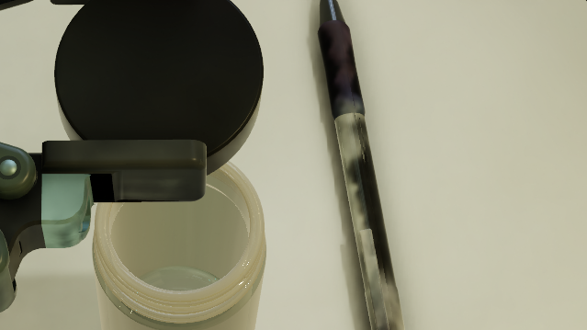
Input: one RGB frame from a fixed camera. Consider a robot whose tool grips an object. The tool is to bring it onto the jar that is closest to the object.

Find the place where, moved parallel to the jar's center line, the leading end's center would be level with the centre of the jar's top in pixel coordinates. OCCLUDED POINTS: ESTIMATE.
x=160, y=135
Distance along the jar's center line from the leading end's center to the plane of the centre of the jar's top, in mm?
27 mm
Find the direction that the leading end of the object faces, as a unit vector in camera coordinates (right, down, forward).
[-0.04, 0.35, 0.93]
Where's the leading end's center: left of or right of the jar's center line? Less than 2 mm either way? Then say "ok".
left
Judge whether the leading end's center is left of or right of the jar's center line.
left
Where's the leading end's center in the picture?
x=159, y=91
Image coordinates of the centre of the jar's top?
x=179, y=221
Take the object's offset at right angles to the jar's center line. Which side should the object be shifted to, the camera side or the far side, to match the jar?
The camera side, 24 mm.
